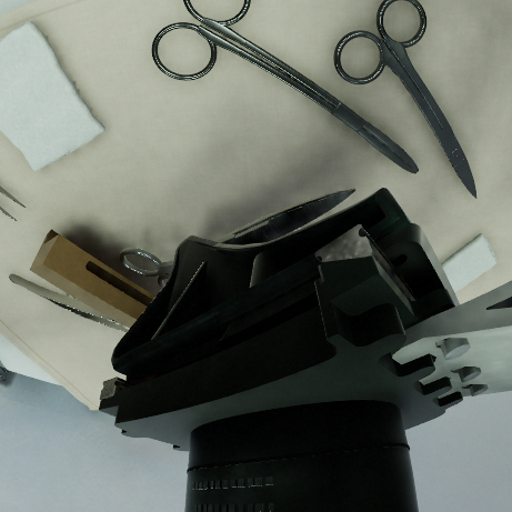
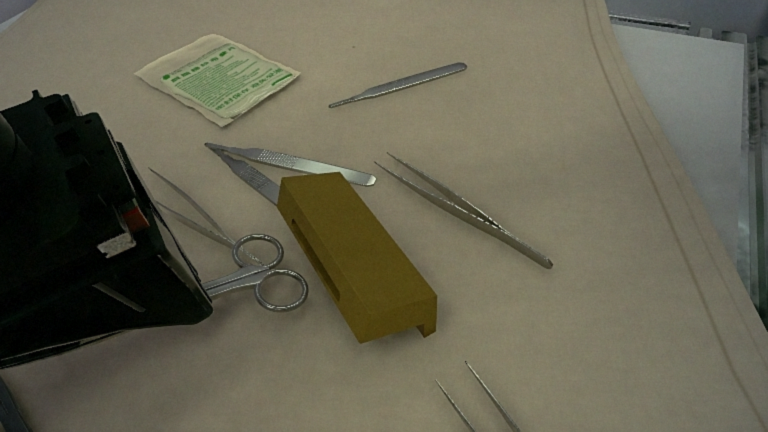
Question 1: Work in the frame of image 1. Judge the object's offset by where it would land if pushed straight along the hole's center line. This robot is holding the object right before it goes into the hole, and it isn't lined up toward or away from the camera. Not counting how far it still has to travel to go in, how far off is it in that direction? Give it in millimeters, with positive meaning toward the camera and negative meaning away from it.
-14.4 mm
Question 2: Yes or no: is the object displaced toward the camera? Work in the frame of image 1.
No
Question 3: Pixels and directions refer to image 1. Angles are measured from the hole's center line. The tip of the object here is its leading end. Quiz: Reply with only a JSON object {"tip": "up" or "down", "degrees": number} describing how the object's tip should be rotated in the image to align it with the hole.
{"tip": "up", "degrees": 8}
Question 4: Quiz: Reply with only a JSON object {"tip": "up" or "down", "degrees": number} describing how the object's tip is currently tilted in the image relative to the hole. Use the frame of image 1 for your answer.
{"tip": "down", "degrees": 8}
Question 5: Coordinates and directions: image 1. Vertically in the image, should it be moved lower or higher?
Lower
